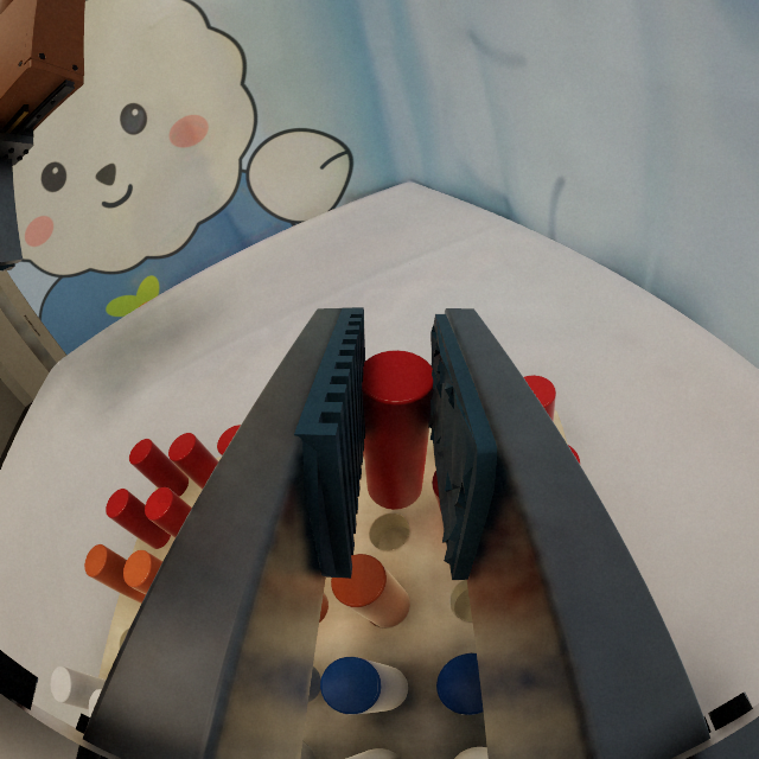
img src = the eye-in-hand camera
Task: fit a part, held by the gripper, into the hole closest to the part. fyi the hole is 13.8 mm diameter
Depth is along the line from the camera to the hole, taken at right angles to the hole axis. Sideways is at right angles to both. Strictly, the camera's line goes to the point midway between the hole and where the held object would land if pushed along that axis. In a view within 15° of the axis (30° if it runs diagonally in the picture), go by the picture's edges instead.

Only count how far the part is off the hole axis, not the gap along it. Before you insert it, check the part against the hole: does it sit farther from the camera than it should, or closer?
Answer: Closer
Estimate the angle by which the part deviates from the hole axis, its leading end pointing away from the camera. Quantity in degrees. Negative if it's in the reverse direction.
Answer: 7
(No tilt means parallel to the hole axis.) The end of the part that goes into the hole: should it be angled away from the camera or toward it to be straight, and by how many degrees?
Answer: Toward the camera, 7°
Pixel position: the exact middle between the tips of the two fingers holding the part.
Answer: [395, 365]
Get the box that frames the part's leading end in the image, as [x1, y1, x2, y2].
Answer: [367, 463, 422, 510]
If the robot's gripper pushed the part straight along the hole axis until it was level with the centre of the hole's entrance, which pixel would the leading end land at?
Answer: [418, 533]
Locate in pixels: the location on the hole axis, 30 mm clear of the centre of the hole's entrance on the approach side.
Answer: [361, 488]
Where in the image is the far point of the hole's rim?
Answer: [380, 515]
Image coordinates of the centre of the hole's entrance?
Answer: [389, 531]
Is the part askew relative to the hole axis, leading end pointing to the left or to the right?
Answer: left
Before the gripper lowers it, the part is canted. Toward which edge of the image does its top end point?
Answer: Right
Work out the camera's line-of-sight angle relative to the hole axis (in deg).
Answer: 28
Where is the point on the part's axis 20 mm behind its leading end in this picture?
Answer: [395, 440]
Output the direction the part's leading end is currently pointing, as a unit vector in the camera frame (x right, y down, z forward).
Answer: [0.02, 0.72, 0.69]
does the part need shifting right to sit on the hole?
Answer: no
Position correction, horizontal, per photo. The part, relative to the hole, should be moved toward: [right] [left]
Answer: Left
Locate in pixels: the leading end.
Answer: [394, 486]
